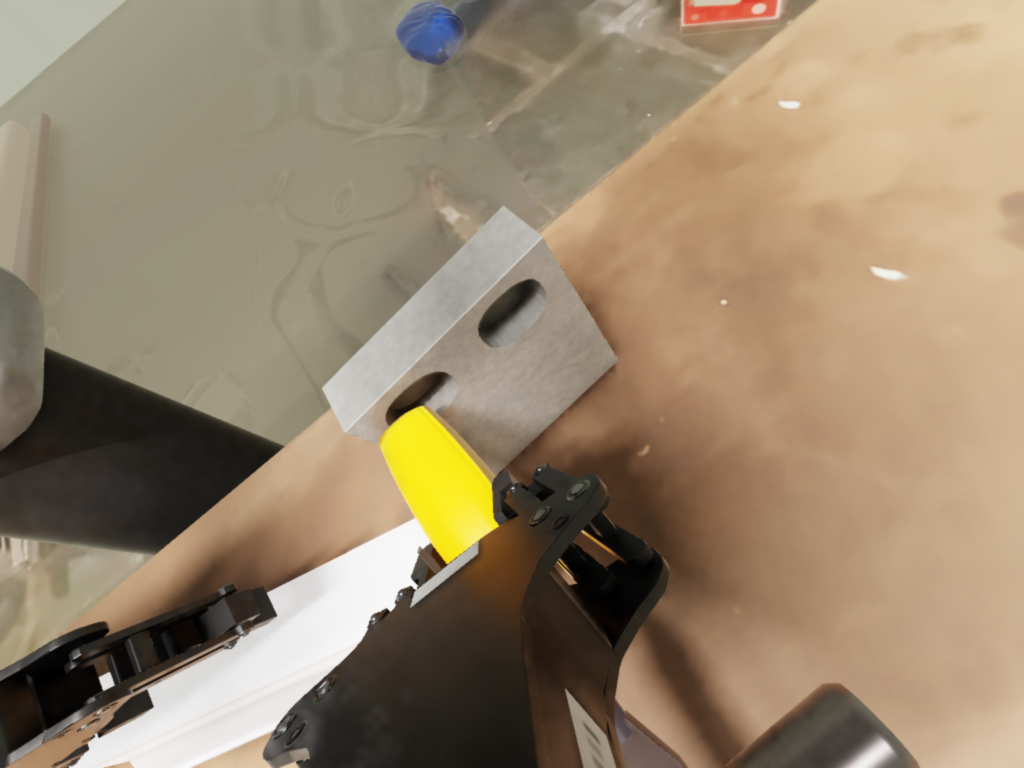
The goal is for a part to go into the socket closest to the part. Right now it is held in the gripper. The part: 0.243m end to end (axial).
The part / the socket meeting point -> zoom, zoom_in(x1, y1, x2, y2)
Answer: zoom_in(290, 280, 560, 550)
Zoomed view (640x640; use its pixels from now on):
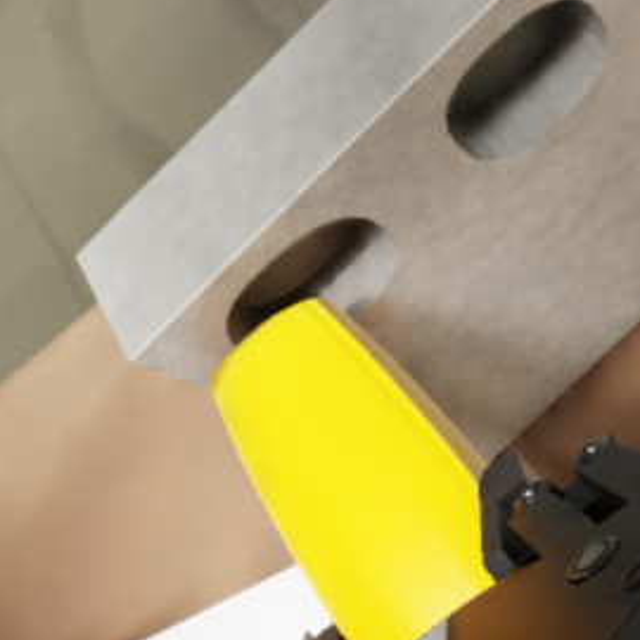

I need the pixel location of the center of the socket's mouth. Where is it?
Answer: [315, 291]

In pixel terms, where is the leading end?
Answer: [266, 336]

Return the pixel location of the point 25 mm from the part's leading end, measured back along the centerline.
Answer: [347, 450]

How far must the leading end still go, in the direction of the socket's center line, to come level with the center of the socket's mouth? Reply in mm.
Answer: 2.6 mm

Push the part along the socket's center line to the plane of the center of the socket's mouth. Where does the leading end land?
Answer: [260, 326]

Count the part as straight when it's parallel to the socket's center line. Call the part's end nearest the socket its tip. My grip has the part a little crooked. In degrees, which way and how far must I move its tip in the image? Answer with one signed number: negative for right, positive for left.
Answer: -3°

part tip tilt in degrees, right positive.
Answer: -3

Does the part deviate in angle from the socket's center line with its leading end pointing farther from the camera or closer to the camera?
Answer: Closer

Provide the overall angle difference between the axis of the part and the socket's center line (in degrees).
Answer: 13
